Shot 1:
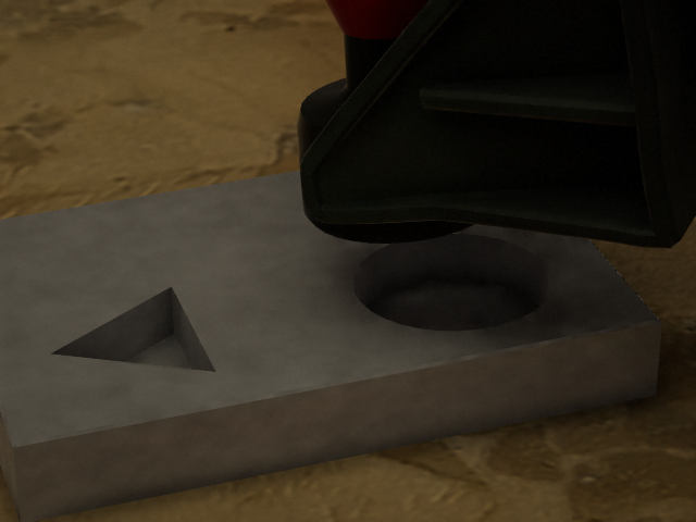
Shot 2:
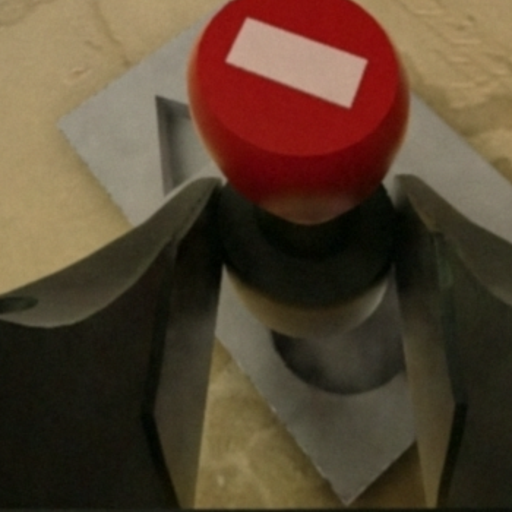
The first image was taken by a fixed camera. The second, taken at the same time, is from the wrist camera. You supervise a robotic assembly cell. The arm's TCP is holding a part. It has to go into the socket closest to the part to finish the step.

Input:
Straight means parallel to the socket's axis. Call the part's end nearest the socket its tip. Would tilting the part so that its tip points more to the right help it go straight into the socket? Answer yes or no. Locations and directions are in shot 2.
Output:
yes

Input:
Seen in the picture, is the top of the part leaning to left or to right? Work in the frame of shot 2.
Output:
right

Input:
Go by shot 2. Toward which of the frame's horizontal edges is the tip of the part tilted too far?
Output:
Toward the bottom edge

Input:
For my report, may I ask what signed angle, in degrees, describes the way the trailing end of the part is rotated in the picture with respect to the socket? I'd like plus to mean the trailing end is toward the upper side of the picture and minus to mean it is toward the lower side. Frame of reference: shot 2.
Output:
+6°

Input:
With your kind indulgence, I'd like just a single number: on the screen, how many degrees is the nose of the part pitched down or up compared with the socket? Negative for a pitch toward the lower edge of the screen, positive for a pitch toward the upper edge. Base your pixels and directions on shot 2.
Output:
-6°

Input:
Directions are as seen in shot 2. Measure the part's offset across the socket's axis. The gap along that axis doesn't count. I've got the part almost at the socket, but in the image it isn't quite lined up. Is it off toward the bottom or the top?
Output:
top

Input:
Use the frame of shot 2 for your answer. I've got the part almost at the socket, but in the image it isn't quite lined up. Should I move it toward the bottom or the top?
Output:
bottom

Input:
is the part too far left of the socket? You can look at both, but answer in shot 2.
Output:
yes

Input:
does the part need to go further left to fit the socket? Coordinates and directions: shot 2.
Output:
no

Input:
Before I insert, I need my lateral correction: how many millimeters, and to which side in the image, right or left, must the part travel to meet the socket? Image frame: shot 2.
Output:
6.6 mm, right
